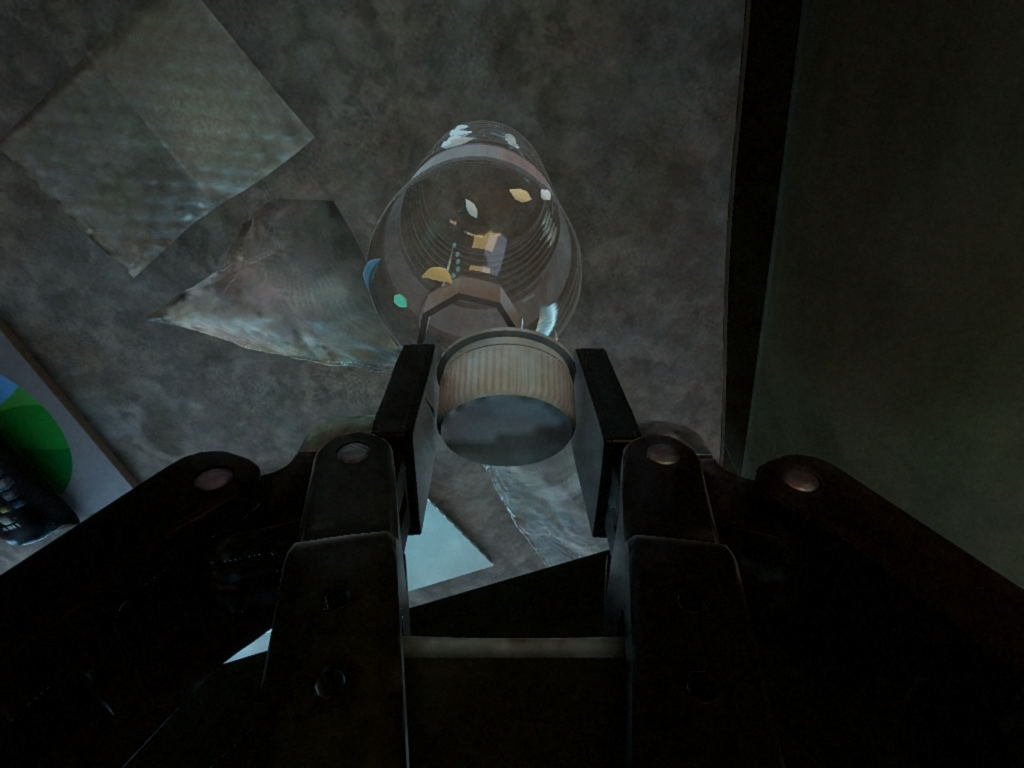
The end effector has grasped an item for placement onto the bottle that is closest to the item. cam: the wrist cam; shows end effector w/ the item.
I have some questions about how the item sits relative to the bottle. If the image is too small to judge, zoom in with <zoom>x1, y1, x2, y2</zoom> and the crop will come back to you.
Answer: <zoom>310, 150, 640, 480</zoom>
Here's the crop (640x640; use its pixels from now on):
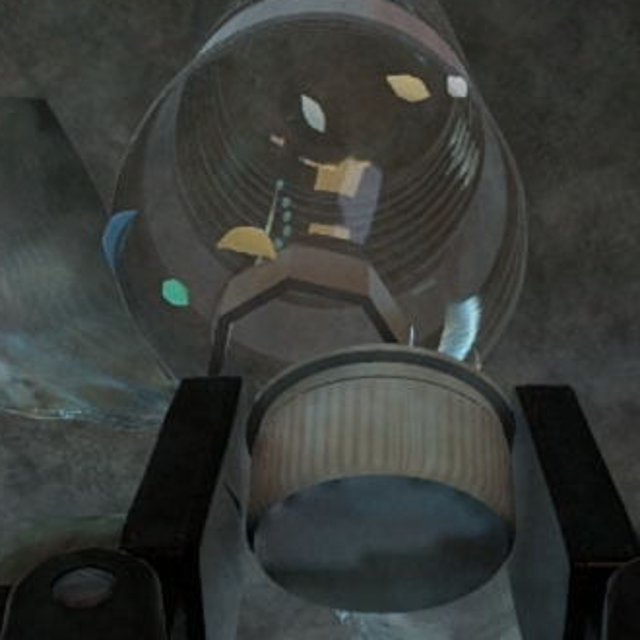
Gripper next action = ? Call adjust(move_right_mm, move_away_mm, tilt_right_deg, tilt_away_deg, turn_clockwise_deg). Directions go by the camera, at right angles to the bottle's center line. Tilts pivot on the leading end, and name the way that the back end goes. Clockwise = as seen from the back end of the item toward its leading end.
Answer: adjust(-8.9, -3.4, 0, -22, 0)
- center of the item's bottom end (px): (381, 435)
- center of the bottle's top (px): (307, 374)
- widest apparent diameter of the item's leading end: 270 px
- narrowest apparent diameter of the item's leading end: 170 px
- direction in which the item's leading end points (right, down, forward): [0.00, -0.79, 0.62]
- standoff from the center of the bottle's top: 7.9 mm
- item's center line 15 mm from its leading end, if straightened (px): (383, 505)
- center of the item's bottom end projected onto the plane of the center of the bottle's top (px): (380, 403)
